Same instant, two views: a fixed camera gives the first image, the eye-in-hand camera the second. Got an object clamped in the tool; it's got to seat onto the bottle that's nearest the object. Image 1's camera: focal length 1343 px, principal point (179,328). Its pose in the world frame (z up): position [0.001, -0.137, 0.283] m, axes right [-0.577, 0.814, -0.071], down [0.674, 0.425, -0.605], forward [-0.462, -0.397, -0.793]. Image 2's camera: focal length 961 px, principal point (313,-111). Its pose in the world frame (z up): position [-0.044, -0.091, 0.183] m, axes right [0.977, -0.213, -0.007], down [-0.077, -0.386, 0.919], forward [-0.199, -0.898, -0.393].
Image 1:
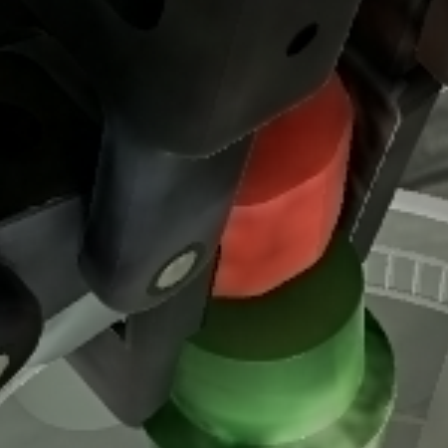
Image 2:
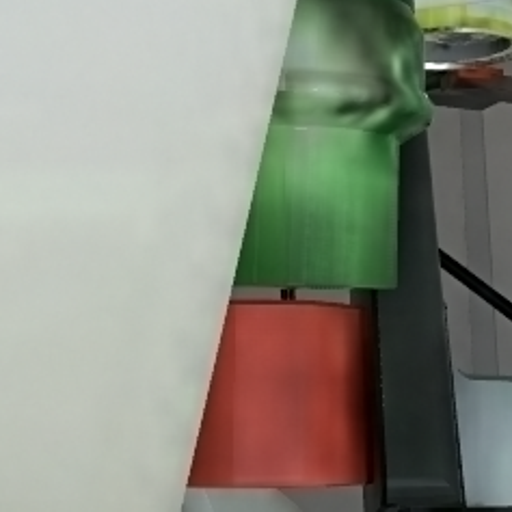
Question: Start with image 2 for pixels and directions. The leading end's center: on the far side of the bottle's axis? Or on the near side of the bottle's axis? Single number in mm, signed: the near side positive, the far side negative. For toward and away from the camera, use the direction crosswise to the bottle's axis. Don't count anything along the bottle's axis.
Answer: -8.5
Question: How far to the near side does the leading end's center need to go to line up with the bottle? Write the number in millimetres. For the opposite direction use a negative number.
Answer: 8.5
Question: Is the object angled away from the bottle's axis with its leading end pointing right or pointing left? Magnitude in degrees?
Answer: left, 1 deg
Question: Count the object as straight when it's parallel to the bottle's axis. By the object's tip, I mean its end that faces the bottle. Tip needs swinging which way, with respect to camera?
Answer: Toward the camera.
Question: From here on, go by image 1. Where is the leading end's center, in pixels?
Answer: (220,201)
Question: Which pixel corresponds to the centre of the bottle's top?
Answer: (258,277)
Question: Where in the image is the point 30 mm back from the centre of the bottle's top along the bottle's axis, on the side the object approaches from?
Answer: (248,36)
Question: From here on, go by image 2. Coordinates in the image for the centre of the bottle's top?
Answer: (287,288)
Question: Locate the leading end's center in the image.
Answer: (258,313)
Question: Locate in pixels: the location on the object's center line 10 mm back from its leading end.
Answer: (256,428)
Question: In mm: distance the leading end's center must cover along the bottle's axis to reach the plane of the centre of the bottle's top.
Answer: 2.2 mm
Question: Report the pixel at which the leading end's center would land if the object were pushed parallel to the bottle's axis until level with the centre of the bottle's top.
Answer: (259,288)
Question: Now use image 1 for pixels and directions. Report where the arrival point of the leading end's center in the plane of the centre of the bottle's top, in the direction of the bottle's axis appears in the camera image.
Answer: (221,216)
